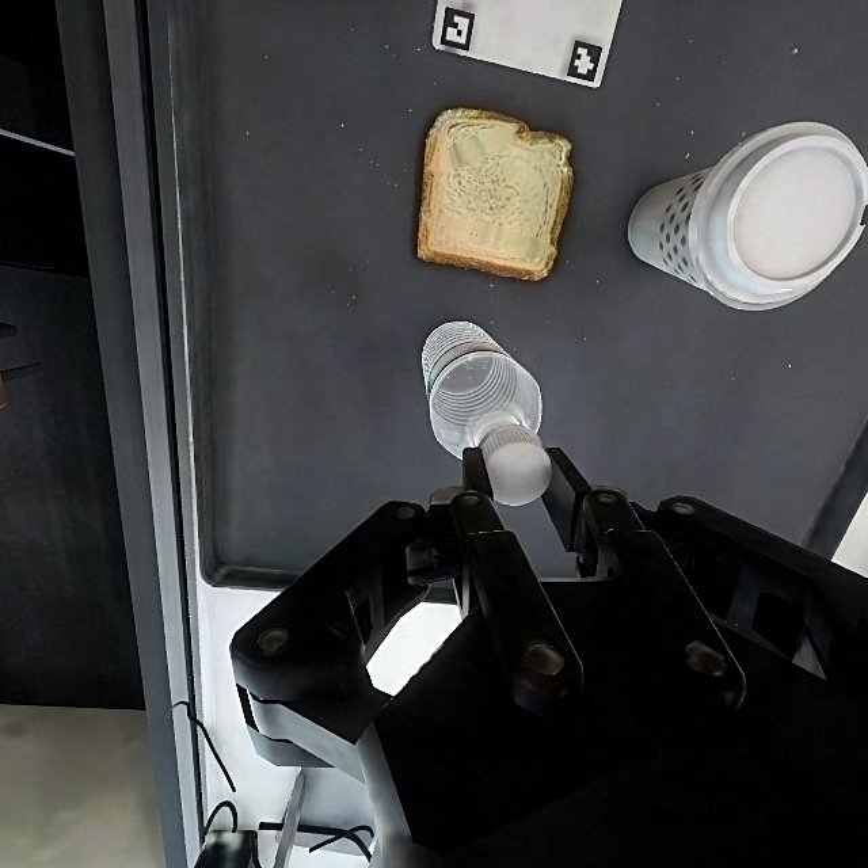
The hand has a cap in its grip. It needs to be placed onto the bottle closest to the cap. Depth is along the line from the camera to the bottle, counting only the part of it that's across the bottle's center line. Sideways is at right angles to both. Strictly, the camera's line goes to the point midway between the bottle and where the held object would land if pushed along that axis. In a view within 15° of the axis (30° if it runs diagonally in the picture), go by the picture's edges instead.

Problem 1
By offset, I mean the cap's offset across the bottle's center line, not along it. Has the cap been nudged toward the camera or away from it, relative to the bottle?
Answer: Toward it
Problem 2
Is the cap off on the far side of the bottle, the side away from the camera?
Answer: No
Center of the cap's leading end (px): (509, 456)
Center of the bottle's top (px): (502, 444)
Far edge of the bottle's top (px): (512, 464)
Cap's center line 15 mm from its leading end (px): (516, 473)
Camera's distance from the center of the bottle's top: 19.5 cm
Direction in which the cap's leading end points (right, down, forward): [-0.03, -0.36, 0.93]
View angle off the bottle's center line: 25.8°
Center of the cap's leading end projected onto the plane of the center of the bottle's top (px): (498, 435)
